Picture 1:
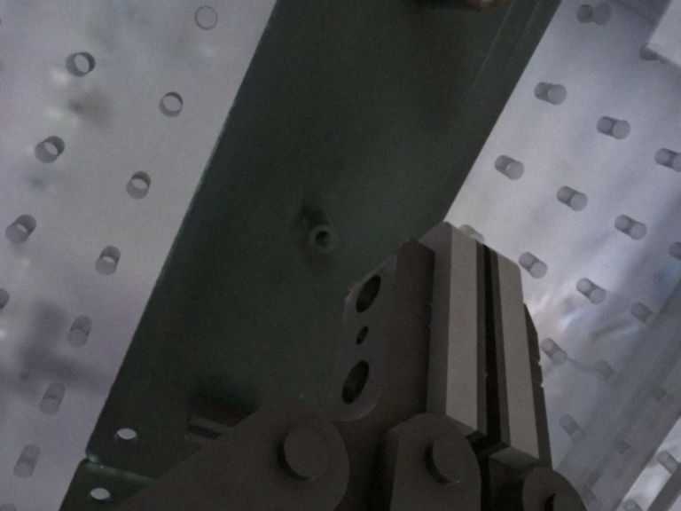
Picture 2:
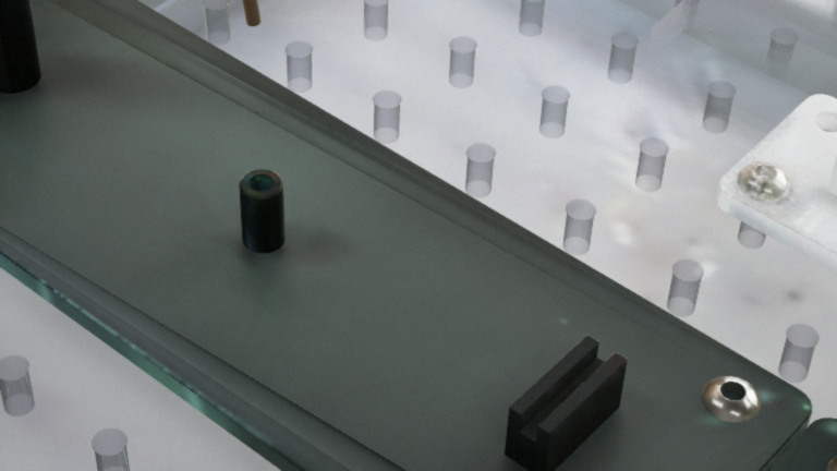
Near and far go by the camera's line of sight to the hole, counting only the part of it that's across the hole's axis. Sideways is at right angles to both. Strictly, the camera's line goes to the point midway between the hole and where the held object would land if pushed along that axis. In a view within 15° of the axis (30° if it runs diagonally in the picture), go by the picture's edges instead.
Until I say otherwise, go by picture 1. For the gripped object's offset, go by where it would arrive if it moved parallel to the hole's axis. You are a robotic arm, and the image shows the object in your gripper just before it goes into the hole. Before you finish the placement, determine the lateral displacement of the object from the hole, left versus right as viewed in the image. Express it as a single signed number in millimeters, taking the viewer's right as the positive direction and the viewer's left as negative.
+1.7 mm

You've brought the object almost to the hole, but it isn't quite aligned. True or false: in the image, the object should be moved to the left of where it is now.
True

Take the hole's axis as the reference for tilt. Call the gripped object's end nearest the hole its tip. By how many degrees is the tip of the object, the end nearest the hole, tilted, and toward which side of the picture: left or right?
11° to the left

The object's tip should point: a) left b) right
b
